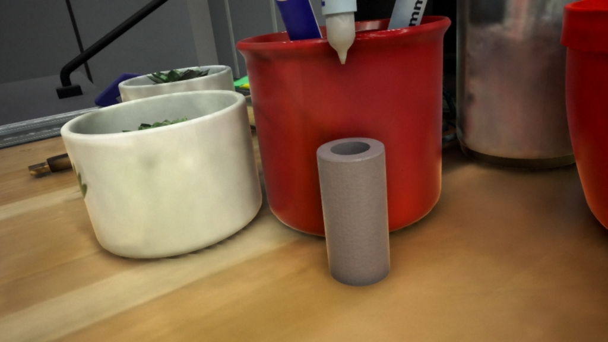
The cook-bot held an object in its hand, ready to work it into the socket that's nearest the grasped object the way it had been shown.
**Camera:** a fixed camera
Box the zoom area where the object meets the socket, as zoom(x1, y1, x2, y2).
zoom(210, 0, 470, 260)
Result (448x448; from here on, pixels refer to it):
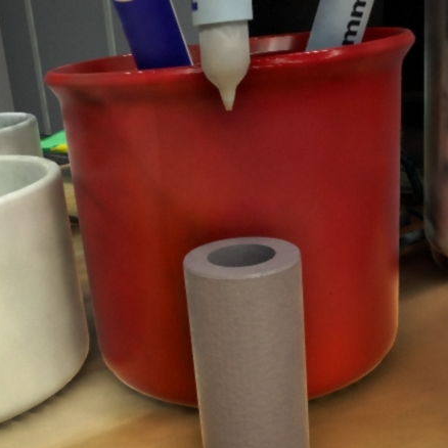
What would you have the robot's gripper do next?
Swing the object's upper end 2.3 degrees closer to the camera, pivoting on its leading end. Move the object 4.1 mm closer to the camera. Then guide it straight in.
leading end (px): [229, 110]
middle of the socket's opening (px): [241, 255]
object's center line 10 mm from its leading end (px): [224, 52]
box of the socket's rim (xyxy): [206, 244, 275, 267]
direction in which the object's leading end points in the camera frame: [0.11, 0.94, 0.33]
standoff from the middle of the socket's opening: 26.6 mm
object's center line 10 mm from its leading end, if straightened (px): [224, 52]
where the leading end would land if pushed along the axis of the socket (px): [239, 248]
